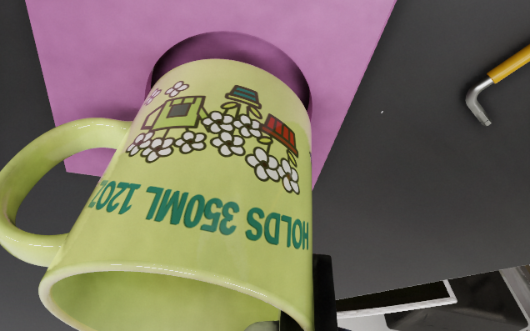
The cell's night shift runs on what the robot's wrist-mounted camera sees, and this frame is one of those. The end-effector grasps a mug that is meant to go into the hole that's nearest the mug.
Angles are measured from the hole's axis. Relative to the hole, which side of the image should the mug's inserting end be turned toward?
Left

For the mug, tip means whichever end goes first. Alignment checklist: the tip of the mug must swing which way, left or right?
left

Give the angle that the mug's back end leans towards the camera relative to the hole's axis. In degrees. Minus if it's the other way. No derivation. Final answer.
-6

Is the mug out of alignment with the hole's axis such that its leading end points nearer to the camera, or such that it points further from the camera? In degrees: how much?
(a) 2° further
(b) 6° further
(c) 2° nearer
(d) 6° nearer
d

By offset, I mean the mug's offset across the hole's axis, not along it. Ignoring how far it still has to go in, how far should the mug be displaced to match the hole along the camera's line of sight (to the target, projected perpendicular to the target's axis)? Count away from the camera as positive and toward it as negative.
-5.8 mm

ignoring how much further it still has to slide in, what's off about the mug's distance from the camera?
it's too far

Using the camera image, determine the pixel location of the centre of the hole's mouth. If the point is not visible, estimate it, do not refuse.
(229, 113)

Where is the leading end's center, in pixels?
(228, 131)

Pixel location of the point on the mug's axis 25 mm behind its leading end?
(219, 167)

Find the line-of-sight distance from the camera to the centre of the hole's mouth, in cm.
17.8 cm

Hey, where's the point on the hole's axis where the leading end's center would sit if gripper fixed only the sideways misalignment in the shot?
(228, 121)

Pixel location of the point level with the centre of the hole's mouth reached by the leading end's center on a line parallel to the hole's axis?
(229, 123)
